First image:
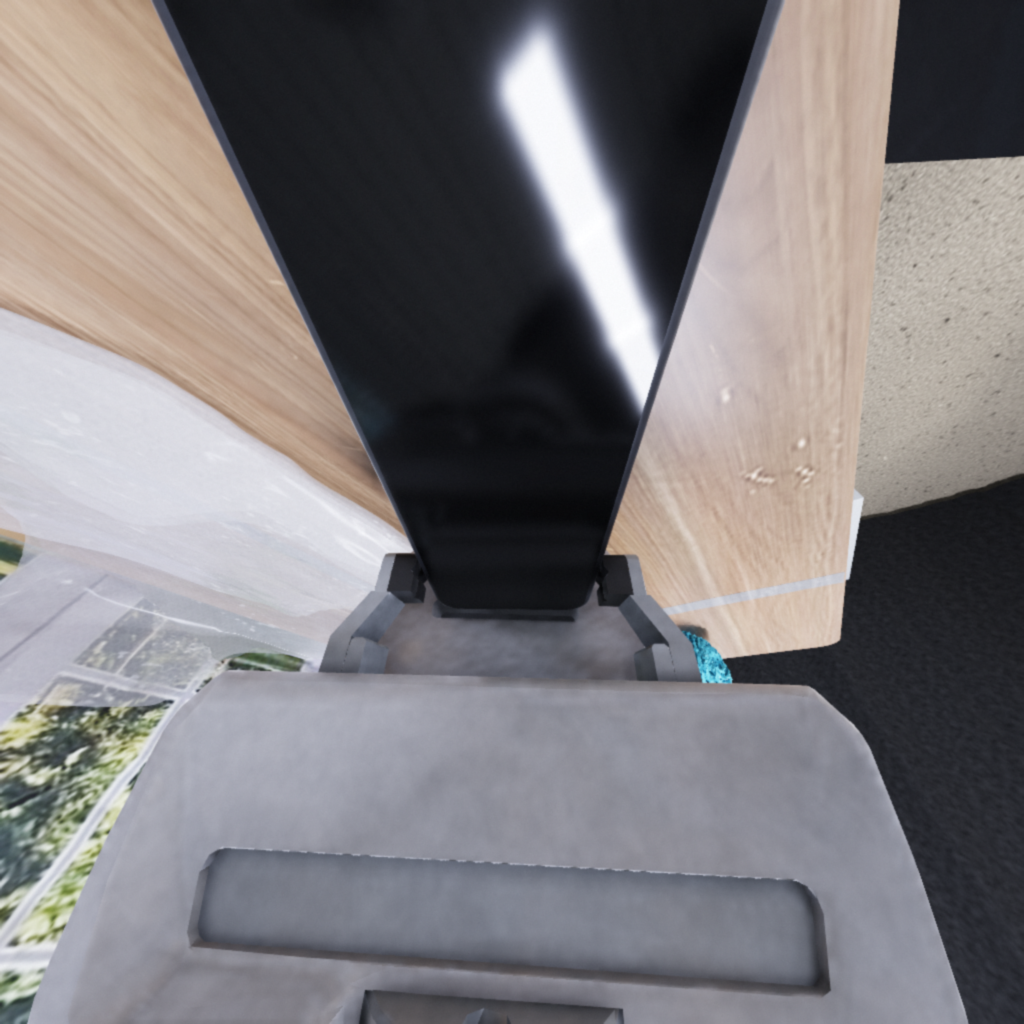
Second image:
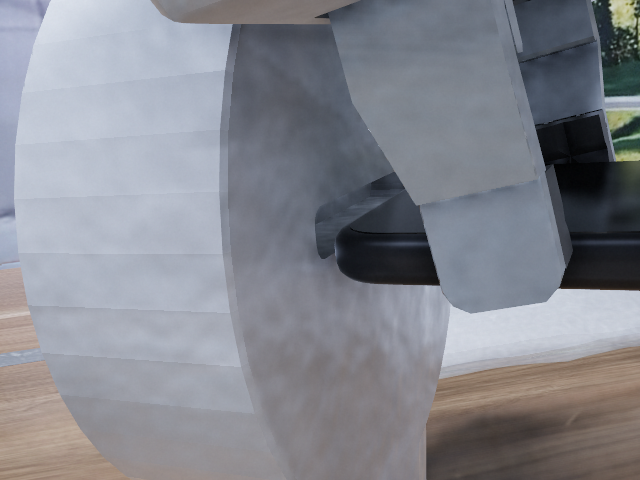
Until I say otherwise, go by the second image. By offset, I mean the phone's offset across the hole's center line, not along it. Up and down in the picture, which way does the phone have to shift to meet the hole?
Up
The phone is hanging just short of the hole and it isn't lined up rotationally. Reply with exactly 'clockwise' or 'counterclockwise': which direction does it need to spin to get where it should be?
clockwise
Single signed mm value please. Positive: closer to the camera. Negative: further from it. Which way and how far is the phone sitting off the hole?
4.0
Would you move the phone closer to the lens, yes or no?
No
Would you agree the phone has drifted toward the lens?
Yes
